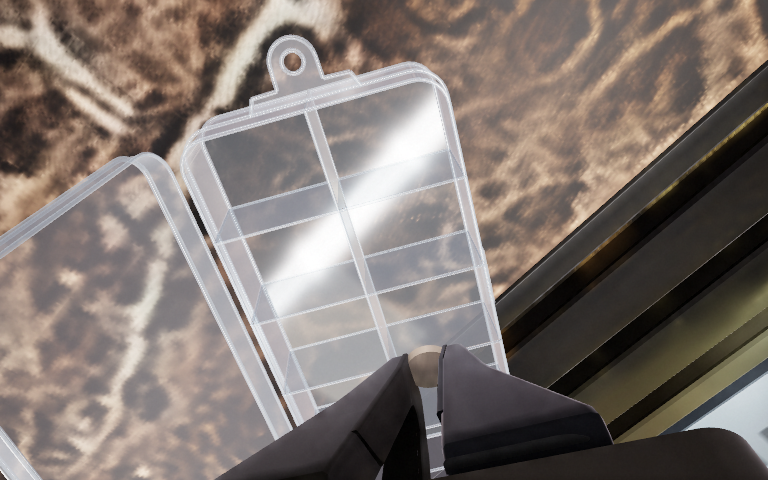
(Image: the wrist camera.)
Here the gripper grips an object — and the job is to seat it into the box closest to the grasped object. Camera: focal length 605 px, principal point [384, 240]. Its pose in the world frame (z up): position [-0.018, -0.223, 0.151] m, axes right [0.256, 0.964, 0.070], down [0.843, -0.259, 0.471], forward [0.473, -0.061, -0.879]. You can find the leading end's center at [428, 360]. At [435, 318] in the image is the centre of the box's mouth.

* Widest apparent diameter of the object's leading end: 47 px
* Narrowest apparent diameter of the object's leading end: 35 px
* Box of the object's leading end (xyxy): [404, 341, 451, 377]
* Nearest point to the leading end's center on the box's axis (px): [441, 341]
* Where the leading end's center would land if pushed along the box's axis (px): [423, 336]
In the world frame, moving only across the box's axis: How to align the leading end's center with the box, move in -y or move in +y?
+y
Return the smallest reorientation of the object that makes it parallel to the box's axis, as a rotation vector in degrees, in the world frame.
[-3, -2, 0]
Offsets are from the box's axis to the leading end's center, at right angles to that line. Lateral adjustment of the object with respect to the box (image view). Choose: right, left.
Right
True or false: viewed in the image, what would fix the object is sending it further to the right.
True
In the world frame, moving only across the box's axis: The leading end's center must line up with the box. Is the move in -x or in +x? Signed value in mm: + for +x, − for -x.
-4.6
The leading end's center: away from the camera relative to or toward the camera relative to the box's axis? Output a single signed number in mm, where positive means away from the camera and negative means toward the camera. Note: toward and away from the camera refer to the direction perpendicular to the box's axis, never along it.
4.8
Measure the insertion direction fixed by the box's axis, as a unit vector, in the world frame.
[0.00, 0.00, -1.00]
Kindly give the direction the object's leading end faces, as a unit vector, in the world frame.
[-0.04, 0.04, -1.00]
